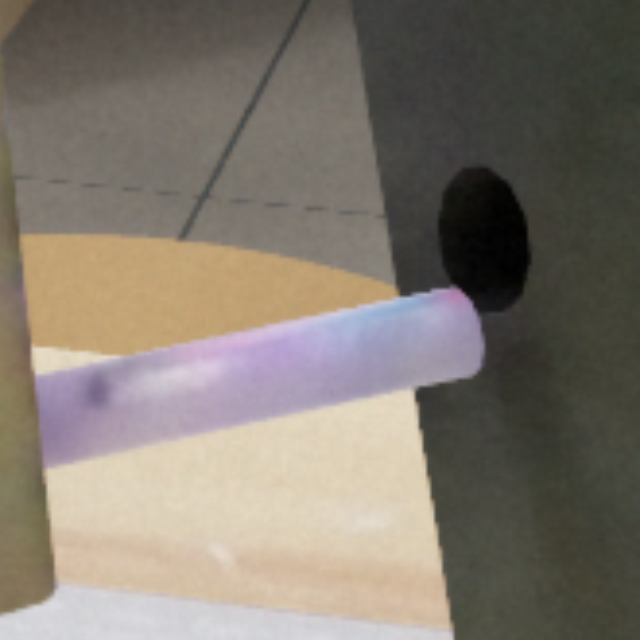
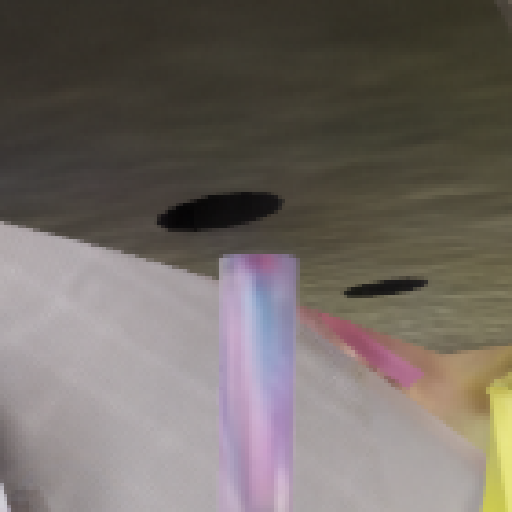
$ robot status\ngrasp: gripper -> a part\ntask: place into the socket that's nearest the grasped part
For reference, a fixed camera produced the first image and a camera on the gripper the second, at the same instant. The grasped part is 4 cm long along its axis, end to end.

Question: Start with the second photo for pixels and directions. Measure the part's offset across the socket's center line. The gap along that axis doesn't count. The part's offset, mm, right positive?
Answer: 2 mm
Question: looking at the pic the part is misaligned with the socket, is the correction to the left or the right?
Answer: to the left
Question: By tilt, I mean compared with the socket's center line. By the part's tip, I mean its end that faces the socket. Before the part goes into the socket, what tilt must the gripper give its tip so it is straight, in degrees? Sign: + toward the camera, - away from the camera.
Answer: -5.1°
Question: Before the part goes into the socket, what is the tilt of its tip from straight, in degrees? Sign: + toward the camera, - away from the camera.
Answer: +5.1°
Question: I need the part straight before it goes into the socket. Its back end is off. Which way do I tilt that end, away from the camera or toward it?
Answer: Toward the camera.
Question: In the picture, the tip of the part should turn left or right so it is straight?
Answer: left
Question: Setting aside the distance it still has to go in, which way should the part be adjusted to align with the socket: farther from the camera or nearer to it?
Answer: Nearer
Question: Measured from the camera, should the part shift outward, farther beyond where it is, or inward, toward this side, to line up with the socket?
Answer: Inward
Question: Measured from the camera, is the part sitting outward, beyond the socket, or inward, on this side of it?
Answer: Outward
